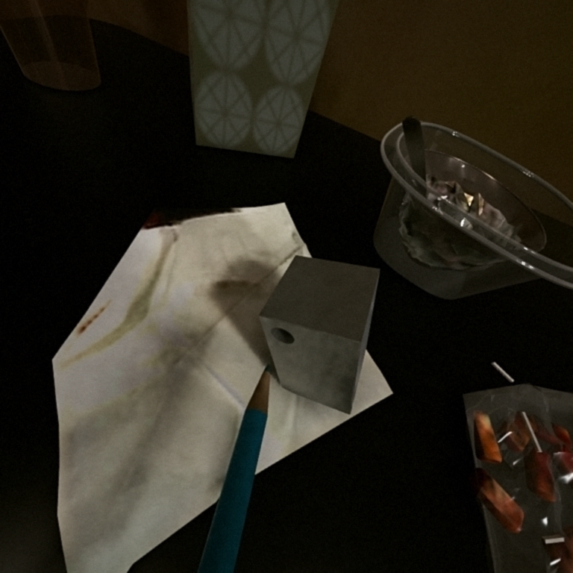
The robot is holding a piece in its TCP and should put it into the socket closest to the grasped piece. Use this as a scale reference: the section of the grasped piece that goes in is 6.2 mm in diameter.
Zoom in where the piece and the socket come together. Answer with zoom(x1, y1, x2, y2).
zoom(160, 280, 330, 450)
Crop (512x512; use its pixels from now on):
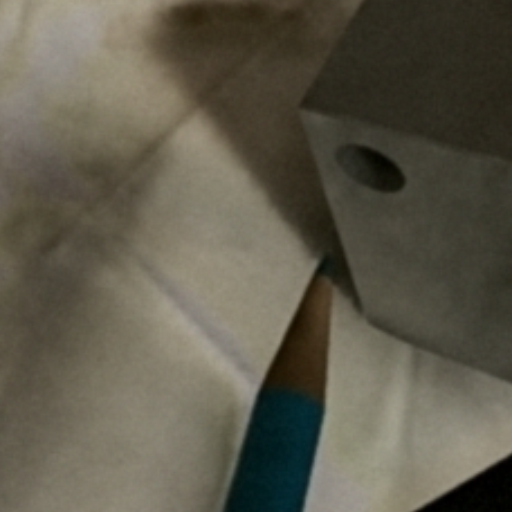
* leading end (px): (333, 237)
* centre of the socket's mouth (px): (369, 168)
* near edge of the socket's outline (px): (378, 151)
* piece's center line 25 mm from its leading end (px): (276, 459)
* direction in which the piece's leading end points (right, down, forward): [0.17, -0.63, 0.76]
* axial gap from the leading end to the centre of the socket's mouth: 9.3 mm
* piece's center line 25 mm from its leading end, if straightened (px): (224, 451)
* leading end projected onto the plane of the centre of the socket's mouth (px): (364, 174)

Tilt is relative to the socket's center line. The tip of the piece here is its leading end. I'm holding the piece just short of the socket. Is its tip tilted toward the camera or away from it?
Away from the camera.

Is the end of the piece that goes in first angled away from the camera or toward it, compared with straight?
away

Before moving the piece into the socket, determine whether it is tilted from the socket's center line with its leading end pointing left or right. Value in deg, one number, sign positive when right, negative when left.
-11

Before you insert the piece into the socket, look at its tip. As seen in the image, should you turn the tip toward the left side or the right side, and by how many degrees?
The right side, 11 degrees

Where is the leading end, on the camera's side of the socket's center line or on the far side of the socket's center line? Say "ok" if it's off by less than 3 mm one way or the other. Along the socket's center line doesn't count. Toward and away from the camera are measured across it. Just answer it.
ok

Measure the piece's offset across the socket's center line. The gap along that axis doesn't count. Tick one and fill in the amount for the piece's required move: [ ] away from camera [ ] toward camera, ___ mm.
Toward camera, 2.0 mm
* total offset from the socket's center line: 2.0 mm
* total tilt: 16°
